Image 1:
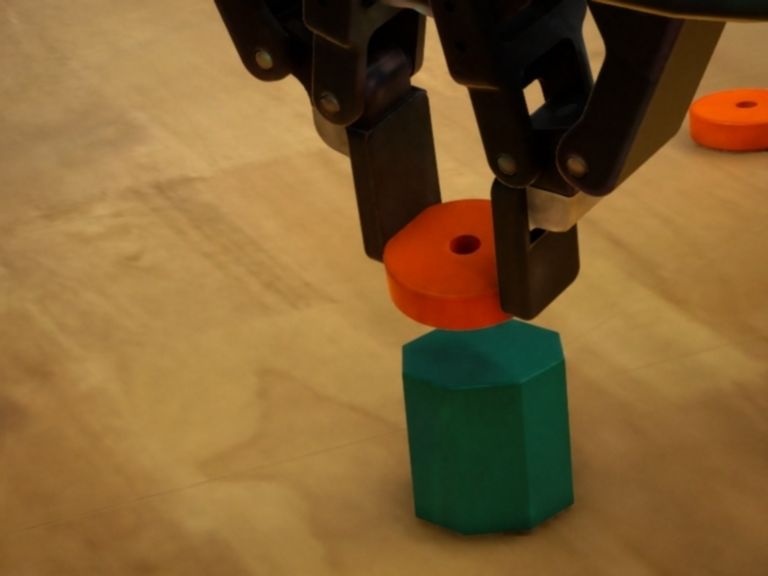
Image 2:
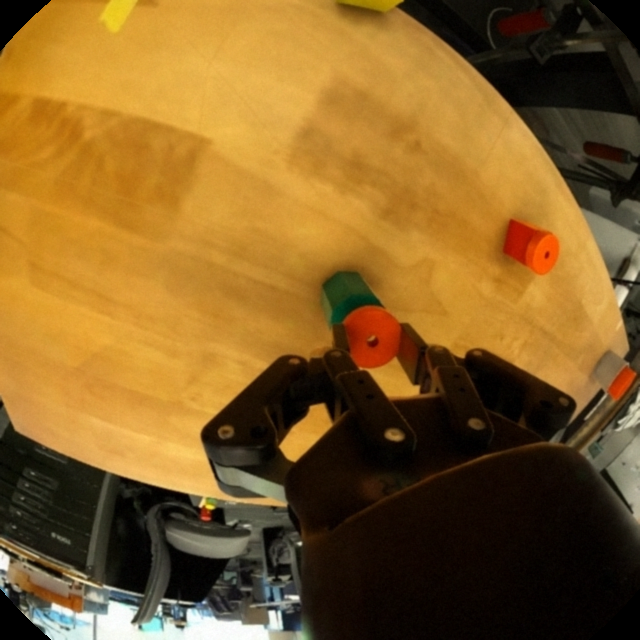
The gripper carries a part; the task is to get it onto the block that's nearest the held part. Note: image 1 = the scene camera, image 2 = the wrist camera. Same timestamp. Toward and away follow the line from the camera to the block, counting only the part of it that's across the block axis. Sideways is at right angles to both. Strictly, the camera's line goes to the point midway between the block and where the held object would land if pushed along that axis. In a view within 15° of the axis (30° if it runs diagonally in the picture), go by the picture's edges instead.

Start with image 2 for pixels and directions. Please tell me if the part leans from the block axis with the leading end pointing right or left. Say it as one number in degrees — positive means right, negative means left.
1

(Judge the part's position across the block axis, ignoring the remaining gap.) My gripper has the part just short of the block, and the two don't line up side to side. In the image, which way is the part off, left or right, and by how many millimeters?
Right, 1.9 mm

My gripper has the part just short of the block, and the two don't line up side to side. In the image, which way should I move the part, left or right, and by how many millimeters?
Left, 1.9 mm

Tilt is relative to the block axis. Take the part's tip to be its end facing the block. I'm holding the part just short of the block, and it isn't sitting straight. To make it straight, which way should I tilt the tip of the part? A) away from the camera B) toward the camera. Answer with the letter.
B
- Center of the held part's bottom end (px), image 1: (468,280)
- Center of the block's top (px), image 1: (482,351)
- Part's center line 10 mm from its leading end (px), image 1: (464,245)
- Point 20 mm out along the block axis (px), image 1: (476,271)
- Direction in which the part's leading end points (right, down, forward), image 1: [0.13, 0.78, 0.61]
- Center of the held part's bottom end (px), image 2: (369,334)
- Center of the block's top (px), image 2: (358,320)
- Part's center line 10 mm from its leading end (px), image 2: (372,341)
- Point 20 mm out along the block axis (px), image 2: (367,338)
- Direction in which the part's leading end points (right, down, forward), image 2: [-0.03, -0.33, 0.94]
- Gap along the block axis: 17.6 mm
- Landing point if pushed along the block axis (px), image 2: (361,319)
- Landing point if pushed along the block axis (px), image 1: (474,350)

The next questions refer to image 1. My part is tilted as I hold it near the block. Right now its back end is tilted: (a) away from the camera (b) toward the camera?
b

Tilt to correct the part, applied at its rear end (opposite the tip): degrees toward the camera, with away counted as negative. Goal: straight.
-16°
